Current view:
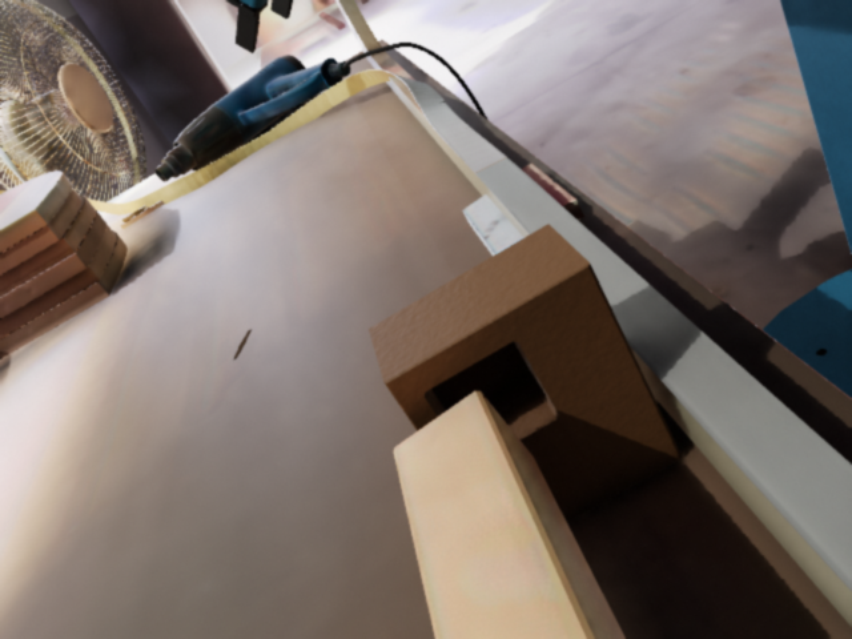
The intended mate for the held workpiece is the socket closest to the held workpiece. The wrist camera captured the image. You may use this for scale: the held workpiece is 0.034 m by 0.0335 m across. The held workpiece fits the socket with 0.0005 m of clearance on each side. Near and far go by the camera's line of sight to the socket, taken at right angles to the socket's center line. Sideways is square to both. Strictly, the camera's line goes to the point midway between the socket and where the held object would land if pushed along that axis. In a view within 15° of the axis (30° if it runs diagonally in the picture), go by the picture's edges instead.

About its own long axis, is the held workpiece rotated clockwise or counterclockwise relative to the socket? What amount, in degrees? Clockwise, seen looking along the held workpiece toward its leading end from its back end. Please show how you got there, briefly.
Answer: Across its leading end, its midline runs from (422, 482) to (506, 423)
Matched to the socket, that would run from (418, 478) to (509, 427)
So it's rolled about 7° counterclockwise
Answer: counterclockwise, 7°

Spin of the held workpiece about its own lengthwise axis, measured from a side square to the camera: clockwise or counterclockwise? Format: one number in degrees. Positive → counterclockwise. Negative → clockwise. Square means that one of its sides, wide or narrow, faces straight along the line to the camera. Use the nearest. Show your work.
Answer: Across its leading end, its midline runs from (422, 482) to (506, 423)
Square to the camera, that would run from (415, 471) to (513, 434)
So it's rolled about 17° counterclockwise
Answer: +17

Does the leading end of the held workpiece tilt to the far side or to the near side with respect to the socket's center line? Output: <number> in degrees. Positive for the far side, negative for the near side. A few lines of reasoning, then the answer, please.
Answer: If it were straight, the held workpiece would be seen about 37° from end-on
It's seen about 35° from end-on
Its back end leans 37 - 35 = 2° to the near side, so its leading end points to the far side
Answer: +2

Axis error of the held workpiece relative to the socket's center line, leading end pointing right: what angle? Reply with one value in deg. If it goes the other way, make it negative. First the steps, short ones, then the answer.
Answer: Leading end at (464, 453)
50 mm back along its center line: (502, 557)
If it were straight, that would be at (507, 559)
The difference has a component of 3.5 px left
At about 3.79 px/mm, that's 3.5 / 3.79 = 0.9 mm
Its back end leans asin(0.9 / 50) = 1° that way, so its leading end points right
Answer: +1

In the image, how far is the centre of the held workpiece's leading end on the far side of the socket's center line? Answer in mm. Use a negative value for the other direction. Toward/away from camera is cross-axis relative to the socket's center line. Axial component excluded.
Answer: +5.3

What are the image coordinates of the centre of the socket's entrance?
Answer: (493, 405)

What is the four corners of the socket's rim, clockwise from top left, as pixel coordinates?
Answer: (422, 393), (516, 339), (560, 417), (471, 468)

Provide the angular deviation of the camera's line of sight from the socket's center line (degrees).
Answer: 35°

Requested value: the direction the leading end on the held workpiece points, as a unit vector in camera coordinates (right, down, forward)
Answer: [-0.16, -0.40, 0.90]

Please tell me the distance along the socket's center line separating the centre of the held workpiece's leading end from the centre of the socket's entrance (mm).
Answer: 9.5 mm

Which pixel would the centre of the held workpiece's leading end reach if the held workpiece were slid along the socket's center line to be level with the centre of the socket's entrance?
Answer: (457, 436)

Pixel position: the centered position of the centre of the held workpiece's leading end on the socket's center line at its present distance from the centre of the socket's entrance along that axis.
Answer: (500, 421)

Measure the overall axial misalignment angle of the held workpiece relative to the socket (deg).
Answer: 2°
